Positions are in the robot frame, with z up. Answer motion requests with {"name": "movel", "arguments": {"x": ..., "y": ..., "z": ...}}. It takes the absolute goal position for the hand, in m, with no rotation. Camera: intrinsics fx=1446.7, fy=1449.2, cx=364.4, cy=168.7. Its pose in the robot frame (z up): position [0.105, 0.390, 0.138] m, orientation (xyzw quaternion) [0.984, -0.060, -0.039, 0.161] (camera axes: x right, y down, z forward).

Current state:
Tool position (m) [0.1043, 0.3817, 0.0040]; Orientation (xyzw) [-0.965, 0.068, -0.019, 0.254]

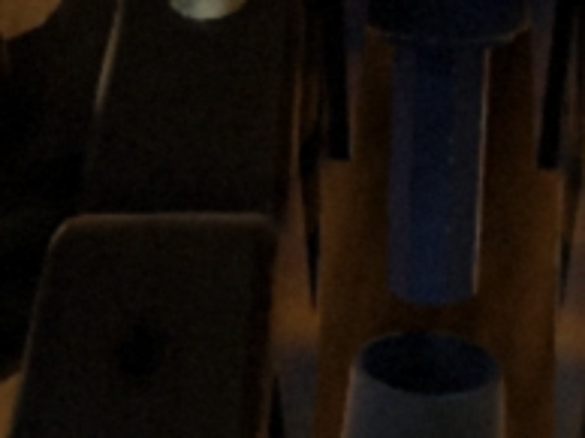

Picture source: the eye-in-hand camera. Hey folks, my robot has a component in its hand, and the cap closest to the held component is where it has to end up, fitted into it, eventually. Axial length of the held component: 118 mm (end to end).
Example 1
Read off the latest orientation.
[-0.965, 0.068, -0.019, 0.254]
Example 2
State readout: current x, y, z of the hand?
[0.1043, 0.3817, 0.0040]
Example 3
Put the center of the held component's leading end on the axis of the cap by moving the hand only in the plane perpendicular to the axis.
{"name": "movel", "arguments": {"x": 0.1044, "y": 0.3817, "z": 0.0058}}
